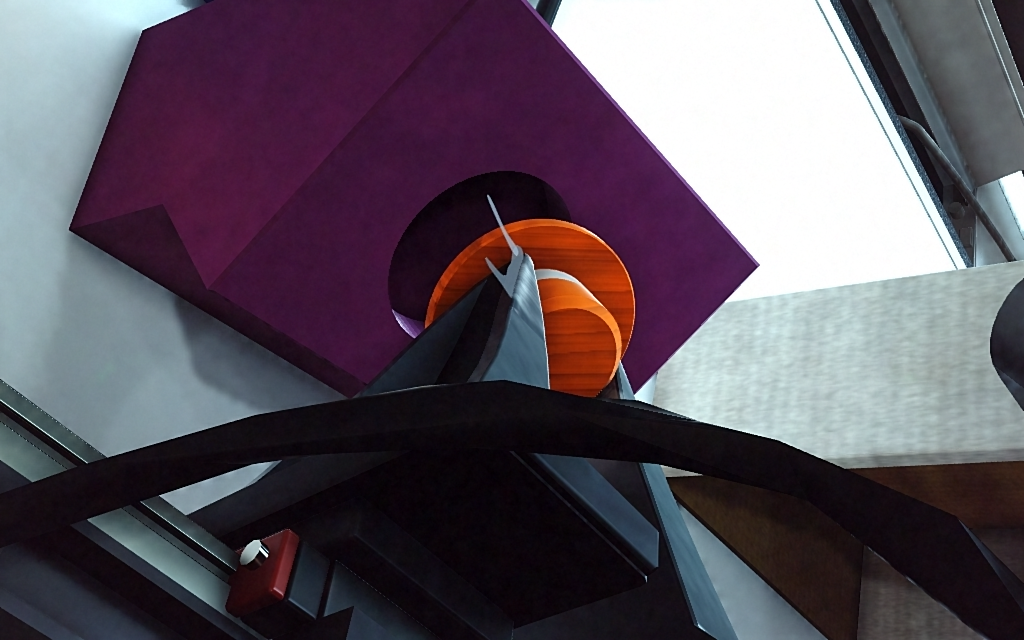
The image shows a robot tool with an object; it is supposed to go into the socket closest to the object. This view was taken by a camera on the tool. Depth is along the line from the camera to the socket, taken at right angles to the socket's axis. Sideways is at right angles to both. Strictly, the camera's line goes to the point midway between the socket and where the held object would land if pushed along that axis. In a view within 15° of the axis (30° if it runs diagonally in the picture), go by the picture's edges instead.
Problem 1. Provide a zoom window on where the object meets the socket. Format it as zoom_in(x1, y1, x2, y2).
zoom_in(270, 60, 740, 530)
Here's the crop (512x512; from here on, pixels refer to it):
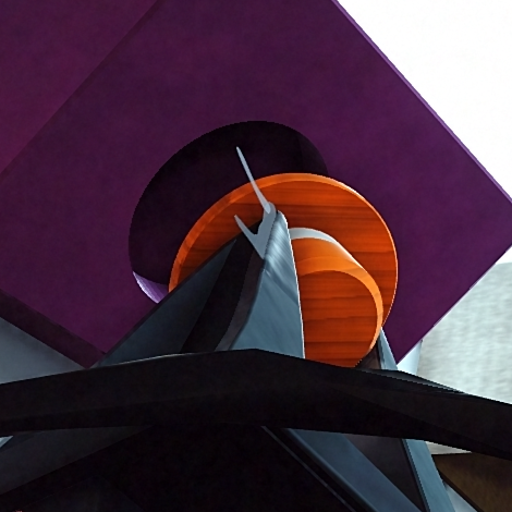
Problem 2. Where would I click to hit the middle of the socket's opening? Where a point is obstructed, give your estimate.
[232, 222]
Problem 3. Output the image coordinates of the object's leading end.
[282, 283]
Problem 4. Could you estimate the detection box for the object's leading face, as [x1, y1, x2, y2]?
[168, 172, 390, 388]
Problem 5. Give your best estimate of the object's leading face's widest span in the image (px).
235 px
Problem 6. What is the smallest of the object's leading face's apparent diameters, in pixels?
201 px
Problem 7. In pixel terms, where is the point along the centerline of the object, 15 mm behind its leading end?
[316, 325]
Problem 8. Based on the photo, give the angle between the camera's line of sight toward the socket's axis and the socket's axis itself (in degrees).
42°
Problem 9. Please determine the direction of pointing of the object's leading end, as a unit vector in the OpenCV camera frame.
[-0.31, -0.40, 0.86]
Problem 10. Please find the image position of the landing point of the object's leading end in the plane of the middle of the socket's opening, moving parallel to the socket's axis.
[228, 222]
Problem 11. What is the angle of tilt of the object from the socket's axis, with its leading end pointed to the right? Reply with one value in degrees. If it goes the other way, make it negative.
1
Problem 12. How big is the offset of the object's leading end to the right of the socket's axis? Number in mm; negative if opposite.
-0.5
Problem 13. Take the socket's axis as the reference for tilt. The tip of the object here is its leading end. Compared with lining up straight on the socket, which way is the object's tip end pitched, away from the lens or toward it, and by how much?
Away from the lens, 14°
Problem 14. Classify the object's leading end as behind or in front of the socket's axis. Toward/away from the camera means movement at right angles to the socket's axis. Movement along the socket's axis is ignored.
In front
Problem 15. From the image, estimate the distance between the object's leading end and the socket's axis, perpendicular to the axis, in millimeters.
0.9 mm
